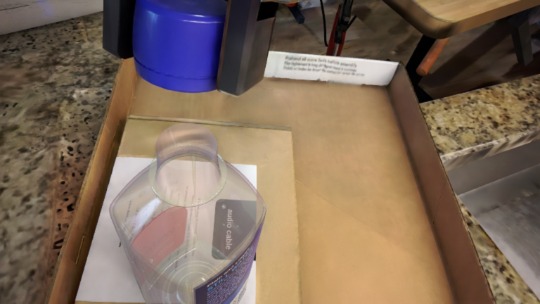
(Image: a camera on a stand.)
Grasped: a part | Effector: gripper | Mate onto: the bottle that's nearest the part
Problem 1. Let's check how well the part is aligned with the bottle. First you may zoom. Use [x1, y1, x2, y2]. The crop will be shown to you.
[30, 0, 310, 280]
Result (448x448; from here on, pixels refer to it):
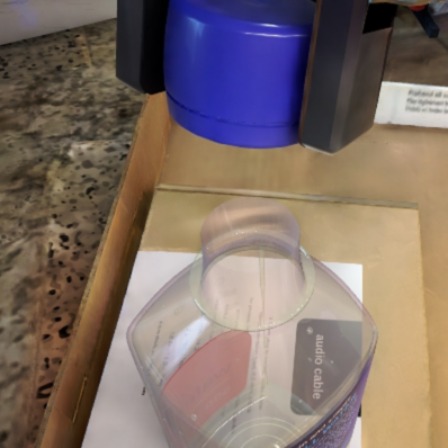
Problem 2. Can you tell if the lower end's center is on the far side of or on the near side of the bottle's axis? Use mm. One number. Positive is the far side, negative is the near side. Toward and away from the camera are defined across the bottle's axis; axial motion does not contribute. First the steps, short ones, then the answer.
Lower end at [247, 115], bottle at [250, 232]
Gap along the axis ≈ 32.8 mm
Pushed straight on, it lands at [252, 220]
Its miss has a component of 11.3 px to the far side
Scale that way ≈ 3.28 px/mm
Offset = 11.3 / 3.28 = 3.4 mm
Answer: 3.4
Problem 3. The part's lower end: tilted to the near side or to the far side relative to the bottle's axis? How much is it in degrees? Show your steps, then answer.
If it were straight, the part would be seen about 49° from end-on
It's seen about 66° from end-on
Its rear end leans 66 - 49 = 17° to the far side, so its lower end points to the near side
Answer: near side, 17°
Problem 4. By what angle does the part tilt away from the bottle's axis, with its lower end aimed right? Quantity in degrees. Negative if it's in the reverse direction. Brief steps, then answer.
Lower end at [247, 115]
20 mm back along its center line: [254, 12]
If it were straight, that would be at [242, 26]
The difference has a component of 12.9 px right
At about 5.82 px/mm, that's 12.9 / 5.82 = 2.2 mm
Its rear end leans asin(2.2 / 20) = 6° that way, so its lower end points left
Answer: -6
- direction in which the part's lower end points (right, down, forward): [-0.19, 0.82, 0.55]
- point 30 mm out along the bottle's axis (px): [245, 138]
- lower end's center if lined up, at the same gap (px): [244, 127]
